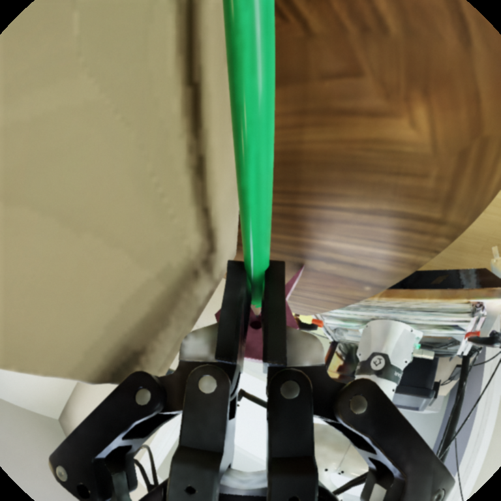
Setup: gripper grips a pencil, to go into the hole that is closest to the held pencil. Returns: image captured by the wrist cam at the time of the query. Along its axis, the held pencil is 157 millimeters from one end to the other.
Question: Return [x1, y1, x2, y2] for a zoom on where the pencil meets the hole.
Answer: [200, 280, 300, 380]
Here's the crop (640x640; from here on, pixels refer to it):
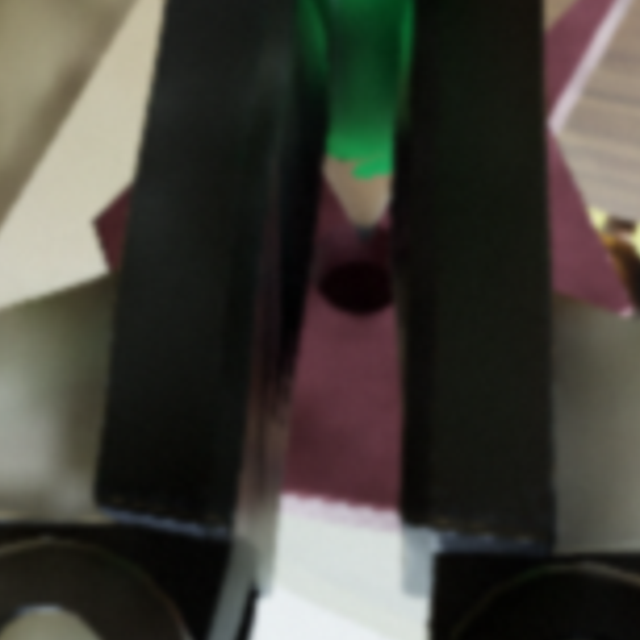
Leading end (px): (364, 239)
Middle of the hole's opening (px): (360, 267)
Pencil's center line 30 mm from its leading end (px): (360, 70)
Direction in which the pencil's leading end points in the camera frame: [0.03, 0.63, 0.78]
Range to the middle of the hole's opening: 12.5 cm
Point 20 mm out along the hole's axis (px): (361, 190)
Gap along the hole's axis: 0.21 cm
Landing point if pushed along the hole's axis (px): (364, 246)
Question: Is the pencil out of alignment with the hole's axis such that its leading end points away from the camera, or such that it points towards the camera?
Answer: Towards
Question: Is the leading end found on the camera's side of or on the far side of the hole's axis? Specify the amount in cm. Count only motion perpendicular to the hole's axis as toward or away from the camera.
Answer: Far side, 0.18 cm
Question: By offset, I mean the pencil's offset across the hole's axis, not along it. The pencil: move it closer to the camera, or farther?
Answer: Closer
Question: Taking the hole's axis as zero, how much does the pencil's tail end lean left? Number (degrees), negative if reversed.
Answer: 1
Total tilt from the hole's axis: 5°
